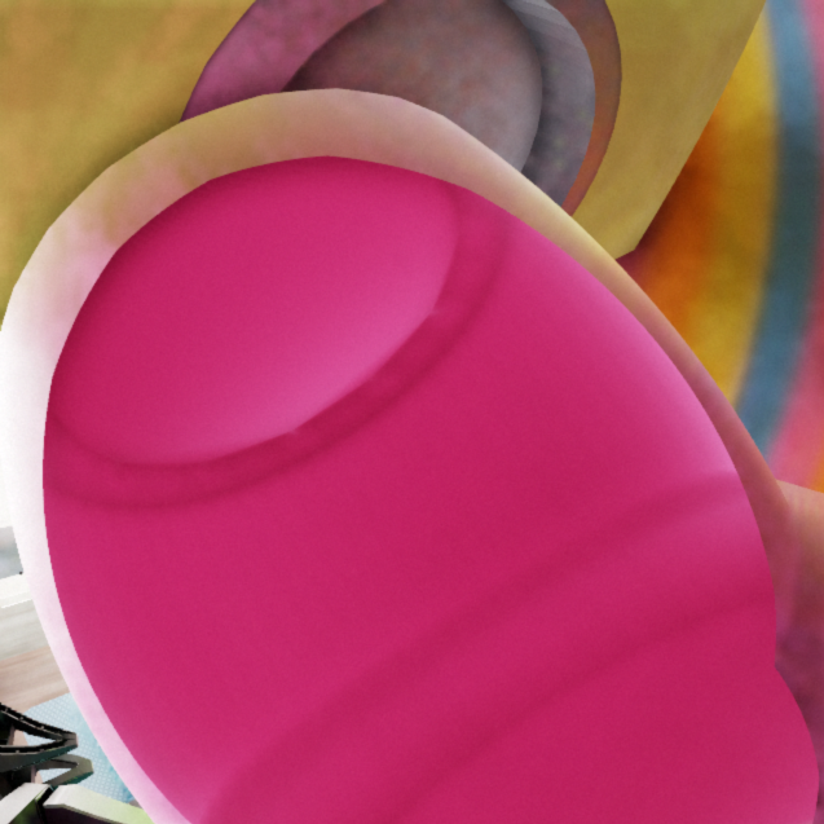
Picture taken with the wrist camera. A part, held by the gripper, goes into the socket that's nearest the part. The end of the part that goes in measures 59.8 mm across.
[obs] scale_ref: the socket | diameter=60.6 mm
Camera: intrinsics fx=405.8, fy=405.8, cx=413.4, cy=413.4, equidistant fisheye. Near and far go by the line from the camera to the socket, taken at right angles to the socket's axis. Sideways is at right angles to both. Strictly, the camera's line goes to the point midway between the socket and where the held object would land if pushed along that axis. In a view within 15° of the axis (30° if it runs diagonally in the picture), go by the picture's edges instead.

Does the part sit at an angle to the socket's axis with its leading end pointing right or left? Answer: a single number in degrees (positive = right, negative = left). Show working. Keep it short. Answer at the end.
Leading end at (273, 343)
50 mm back along its center line: (527, 729)
If it were straight, that would be at (551, 728)
The difference has a component of 28.1 px left
At about 9.61 px/mm, that's 28.1 / 9.61 = 2.9 mm
Its rear end leans asin(2.9 / 50) = 3° that way, so its leading end points right
So: 3
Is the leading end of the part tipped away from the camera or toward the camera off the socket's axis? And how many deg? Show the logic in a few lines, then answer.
Leading end at (273, 343)
50 mm back along its center line: (527, 729)
If it were straight, that would be at (551, 728)
The difference has a component of 10.8 px away from the camera
At about 5.54 px/mm, that's 10.8 / 5.54 = 1.9 mm
Its rear end leans asin(1.9 / 50) = 2° that way, so its leading end points toward the camera
So: 2° toward
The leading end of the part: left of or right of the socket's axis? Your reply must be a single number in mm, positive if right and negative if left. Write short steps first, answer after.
Leading end at (273, 343), socket at (454, 199)
Gap along the axis ≈ 5.5 mm
Pushed straight in, it lands at (255, 313)
Its miss has a component of 227.5 px left
Scale that way ≈ 7.88 px/mm
Offset = 227.5 / 7.88 = 28.9 mm
So: -28.9
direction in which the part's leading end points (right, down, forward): [-0.55, -0.79, 0.26]
